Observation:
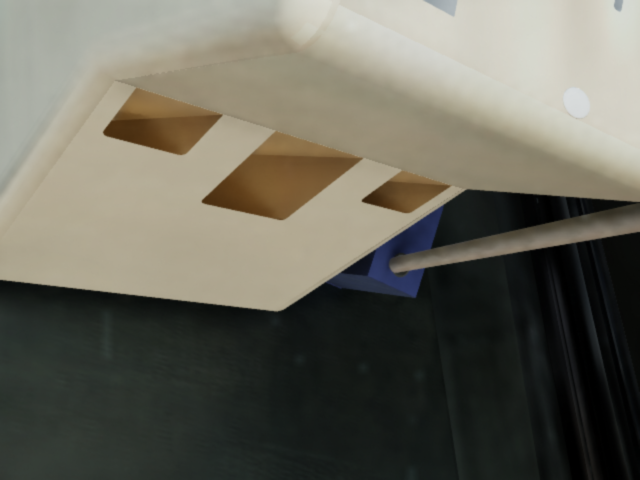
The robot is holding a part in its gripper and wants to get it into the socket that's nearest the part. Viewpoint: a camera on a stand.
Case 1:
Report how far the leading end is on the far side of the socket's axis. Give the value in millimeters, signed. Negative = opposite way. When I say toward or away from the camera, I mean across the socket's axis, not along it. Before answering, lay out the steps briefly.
Leading end at (392, 265), socket at (400, 265)
Gap along the axis ≈ 0.4 mm
Pushed straight in, it lands at (391, 265)
Its miss has a component of 9.6 px to the near side
Scale that way ≈ 3.34 px/mm
Offset = 9.6 / 3.34 = 2.9 mm
Answer: -2.9
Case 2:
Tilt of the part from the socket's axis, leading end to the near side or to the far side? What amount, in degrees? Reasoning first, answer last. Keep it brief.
If it were straight, the part would be seen about 39° from end-on
It's seen about 46° from end-on
Its rear end leans 46 - 39 = 7° to the far side, so its leading end points to the near side
Answer: 7° to the near side
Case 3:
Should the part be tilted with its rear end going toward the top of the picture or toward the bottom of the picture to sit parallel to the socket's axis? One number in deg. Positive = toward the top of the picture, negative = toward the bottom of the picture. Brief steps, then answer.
Leading end at (392, 265)
50 mm back along its center line: (591, 226)
If it were straight, that would be at (575, 280)
The difference has a component of 55.7 px toward the top of the picture
At about 5.72 px/mm, that's 55.7 / 5.72 = 9.7 mm
Its rear end leans asin(9.7 / 50) = 11° that way, so its leading end points toward the bottom of the picture
Answer: -11
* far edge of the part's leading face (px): (397, 266)
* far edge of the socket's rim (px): (409, 265)
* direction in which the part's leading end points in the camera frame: [-0.63, 0.17, 0.76]
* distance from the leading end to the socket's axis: 2.9 mm
